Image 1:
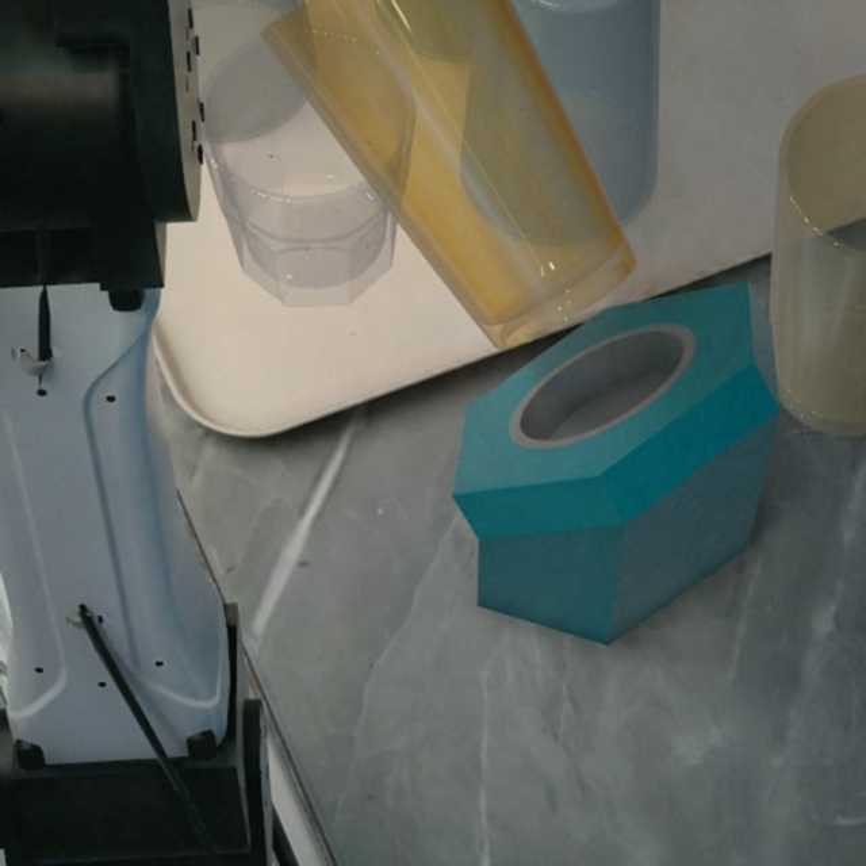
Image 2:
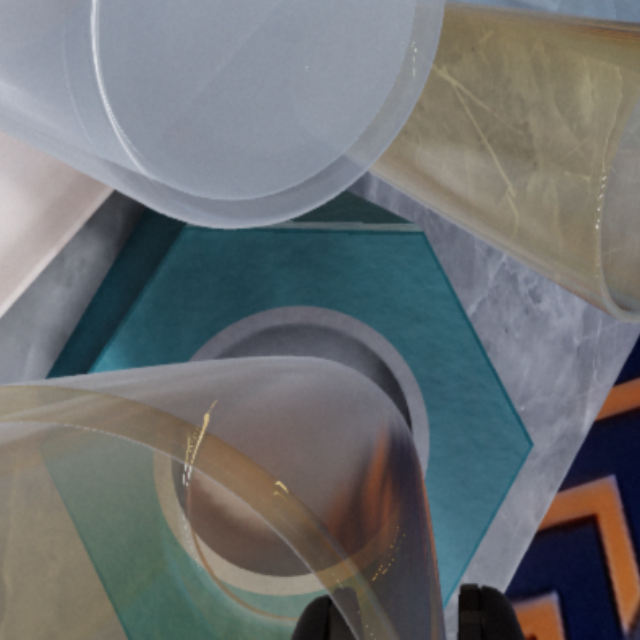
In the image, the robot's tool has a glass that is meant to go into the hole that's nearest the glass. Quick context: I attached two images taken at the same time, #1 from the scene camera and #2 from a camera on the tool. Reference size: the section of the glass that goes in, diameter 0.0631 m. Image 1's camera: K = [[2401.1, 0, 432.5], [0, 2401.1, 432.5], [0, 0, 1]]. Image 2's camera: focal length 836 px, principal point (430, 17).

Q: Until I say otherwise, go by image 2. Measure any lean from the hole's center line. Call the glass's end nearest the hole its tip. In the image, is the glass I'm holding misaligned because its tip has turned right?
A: Yes
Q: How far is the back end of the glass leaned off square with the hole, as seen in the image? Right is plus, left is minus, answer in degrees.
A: -10.6°
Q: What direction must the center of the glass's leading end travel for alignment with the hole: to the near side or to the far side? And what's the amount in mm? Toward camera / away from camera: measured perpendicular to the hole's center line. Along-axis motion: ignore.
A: far side, 2.2 mm
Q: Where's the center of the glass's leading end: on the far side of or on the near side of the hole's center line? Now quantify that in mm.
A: near side, 2.2 mm
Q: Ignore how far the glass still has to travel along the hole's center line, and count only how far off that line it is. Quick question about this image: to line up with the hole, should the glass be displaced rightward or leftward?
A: It should be displaced leftward.
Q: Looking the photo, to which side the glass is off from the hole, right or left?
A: Right
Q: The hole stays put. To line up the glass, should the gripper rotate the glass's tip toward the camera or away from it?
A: Rotate the tip 7.1° toward the camera.
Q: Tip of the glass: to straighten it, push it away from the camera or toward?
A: Toward
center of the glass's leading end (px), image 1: (567, 307)
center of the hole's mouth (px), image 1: (601, 384)
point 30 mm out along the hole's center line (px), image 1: (563, 317)
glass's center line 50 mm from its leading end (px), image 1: (494, 188)
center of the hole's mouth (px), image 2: (294, 447)
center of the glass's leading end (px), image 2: (300, 488)
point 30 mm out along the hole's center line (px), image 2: (289, 492)
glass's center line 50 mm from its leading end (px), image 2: (244, 561)
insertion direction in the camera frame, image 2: [-0.12, 0.14, 0.98]
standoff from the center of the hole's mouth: 32.8 mm
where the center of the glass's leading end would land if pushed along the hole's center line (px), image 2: (303, 439)
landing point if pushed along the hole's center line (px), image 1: (609, 380)
